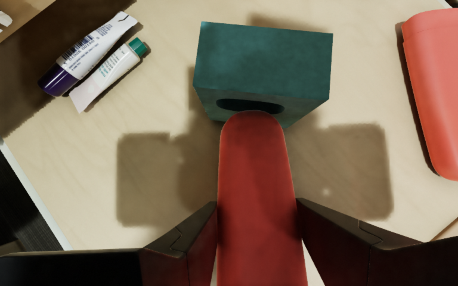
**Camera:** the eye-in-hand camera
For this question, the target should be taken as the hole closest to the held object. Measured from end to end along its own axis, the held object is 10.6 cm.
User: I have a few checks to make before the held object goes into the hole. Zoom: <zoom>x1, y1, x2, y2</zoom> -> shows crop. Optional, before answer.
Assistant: <zoom>110, 6, 390, 286</zoom>
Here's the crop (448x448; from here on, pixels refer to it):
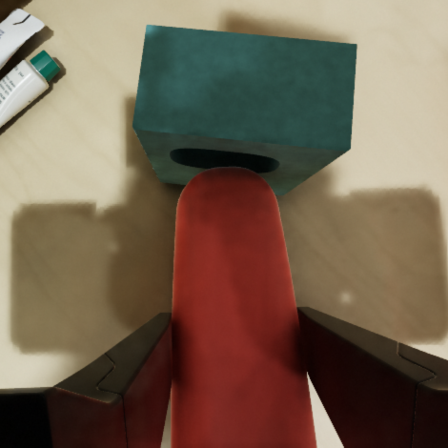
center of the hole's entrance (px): (223, 161)
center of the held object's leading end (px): (223, 171)
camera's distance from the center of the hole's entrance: 11.0 cm
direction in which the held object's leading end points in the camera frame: [-0.04, -0.97, 0.23]
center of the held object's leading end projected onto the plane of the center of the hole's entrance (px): (224, 168)
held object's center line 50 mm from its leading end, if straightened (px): (208, 314)
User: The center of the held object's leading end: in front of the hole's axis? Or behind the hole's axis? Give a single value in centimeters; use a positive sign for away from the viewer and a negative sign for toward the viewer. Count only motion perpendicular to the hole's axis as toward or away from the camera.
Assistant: 0.7
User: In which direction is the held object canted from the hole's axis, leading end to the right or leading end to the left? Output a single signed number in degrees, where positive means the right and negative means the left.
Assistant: -9
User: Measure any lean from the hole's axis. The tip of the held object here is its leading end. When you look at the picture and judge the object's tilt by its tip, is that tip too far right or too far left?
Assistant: The tip is too far left.
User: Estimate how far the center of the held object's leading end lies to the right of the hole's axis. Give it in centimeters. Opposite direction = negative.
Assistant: 0.0
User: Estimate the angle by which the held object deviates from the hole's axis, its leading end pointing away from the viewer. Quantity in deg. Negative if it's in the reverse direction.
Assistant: 7
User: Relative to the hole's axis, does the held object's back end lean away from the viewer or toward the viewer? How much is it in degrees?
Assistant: toward, 7°
